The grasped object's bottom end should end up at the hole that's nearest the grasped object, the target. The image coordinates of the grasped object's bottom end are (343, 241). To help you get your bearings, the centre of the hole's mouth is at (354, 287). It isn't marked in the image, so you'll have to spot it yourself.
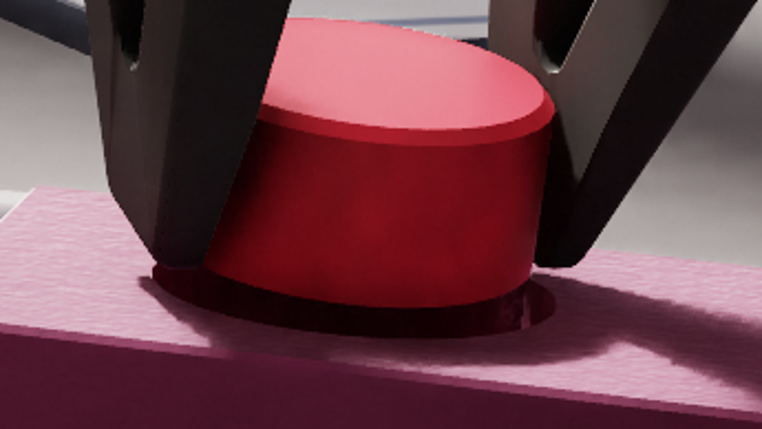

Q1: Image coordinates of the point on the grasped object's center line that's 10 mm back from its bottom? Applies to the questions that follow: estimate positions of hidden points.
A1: (359, 120)
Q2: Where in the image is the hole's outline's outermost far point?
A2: (358, 241)
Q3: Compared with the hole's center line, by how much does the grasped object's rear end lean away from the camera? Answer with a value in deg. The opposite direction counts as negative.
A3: -5
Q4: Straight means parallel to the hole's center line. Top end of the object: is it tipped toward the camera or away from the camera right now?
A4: toward
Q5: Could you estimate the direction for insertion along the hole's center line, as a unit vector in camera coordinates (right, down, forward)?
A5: [-0.08, 0.96, 0.25]
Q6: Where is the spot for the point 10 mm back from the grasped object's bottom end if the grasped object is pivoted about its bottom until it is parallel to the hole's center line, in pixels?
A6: (354, 117)
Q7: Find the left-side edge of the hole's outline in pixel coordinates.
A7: (151, 269)
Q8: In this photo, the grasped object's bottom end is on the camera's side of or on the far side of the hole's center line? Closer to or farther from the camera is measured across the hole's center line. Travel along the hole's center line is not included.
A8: Far side
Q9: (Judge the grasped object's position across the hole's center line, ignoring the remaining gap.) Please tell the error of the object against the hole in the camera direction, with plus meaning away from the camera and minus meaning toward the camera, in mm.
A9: +1 mm
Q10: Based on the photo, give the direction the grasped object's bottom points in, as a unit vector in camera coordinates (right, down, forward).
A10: [-0.13, 0.93, 0.34]
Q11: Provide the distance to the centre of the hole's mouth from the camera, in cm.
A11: 41.5 cm
